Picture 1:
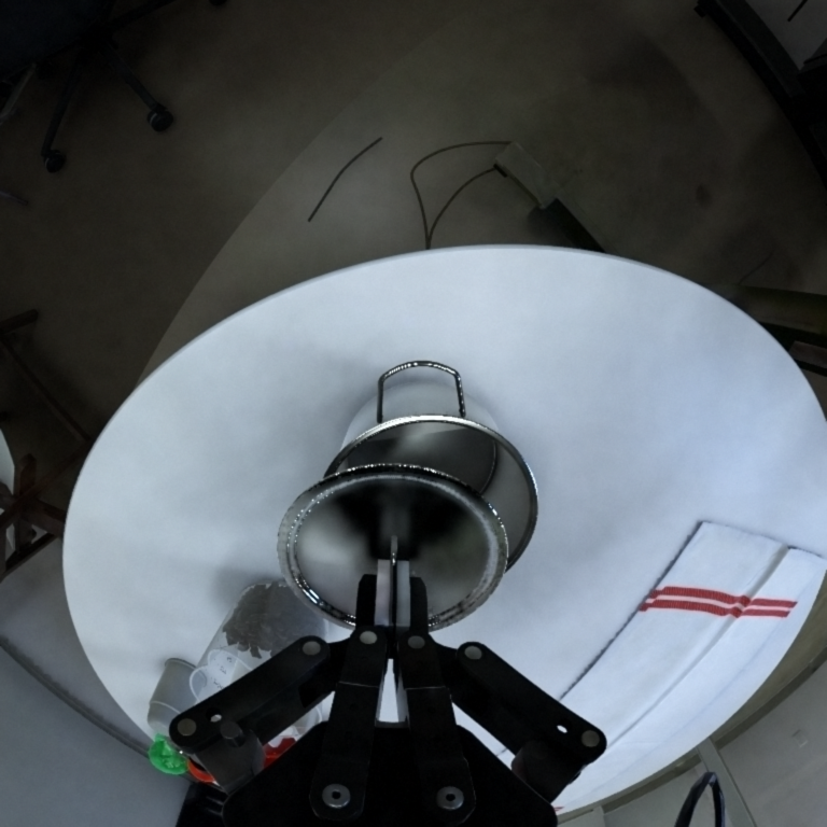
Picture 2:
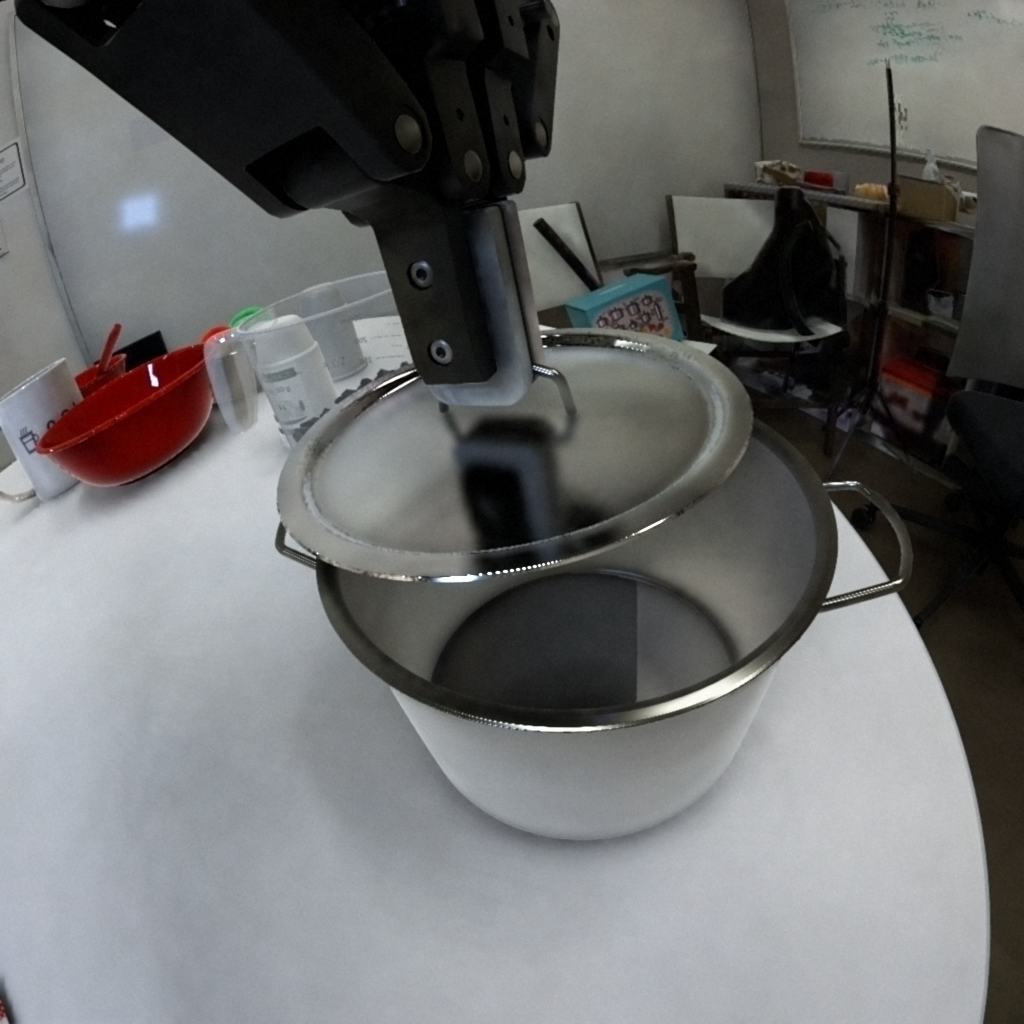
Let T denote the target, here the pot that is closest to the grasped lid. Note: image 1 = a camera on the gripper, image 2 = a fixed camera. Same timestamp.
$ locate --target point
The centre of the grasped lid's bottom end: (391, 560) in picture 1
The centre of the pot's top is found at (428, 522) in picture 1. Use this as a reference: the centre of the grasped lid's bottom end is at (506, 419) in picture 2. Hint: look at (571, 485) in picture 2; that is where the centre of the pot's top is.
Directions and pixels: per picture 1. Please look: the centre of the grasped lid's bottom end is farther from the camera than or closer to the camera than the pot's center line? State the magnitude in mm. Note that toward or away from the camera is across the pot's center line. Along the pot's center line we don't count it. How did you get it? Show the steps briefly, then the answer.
Picture 1: leading end at (391, 560), pot at (428, 522)
Picture 2: leading end at (506, 419), pot at (571, 485)
Let g be the gap along the axis, d the offset away from picture 1's camera, and s the offset to the right in picture 1
s ≈ -15.8 mm
In picture 1 it looks 15.5 mm out along the axis: 0.55 g + 0.83 d + 0.07 s = 15.5
In picture 2 it looks 15.0 mm out along the axis: 0.82 g + 0.14 d - 0.56 s = 15.0
Solving: g = 4.6 mm, d = 17.0 mm
Answer: farther, 17.0 mm
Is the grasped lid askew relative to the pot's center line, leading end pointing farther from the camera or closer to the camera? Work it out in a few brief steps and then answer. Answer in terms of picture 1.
If it were straight, the grasped lid would be seen about 38° from end-on
It's seen about 42° from end-on
Its rear end leans 42 - 38 = 4° farther from the camera, so its leading end points closer to the camera
Answer: closer
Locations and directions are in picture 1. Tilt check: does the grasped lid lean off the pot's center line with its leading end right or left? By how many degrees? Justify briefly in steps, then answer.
Leading end at (391, 560)
10 mm back along its center line: (391, 576)
If it were straight, that would be at (391, 575)
The difference has a component of 0.1 px right
At about 2.42 px/mm, that's 0.1 / 2.42 = 0.0 mm
Its rear end leans asin(0.0 / 10) = 0° that way
Answer: 0°
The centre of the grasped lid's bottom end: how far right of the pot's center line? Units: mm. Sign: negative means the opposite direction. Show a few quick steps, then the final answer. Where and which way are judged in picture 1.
Leading end at (391, 560), pot at (428, 522)
Gap along the axis ≈ 4.7 mm
Pushed straight on, it lands at (392, 554)
Its miss has a component of 36.5 px left
Scale that way ≈ 2.32 px/mm
Offset = 36.5 / 2.32 = 15.7 mm
Answer: -15.7
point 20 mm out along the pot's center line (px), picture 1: (430, 550)
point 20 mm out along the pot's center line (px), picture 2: (562, 384)
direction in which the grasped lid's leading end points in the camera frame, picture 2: [0.19, 0.78, 0.59]
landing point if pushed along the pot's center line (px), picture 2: (509, 438)
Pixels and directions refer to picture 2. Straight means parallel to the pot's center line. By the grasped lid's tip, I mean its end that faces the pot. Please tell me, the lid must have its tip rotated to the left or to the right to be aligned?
To the left.
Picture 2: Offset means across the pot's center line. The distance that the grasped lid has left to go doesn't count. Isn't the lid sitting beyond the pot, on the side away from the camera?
Yes
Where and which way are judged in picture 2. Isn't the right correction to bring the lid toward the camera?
Yes
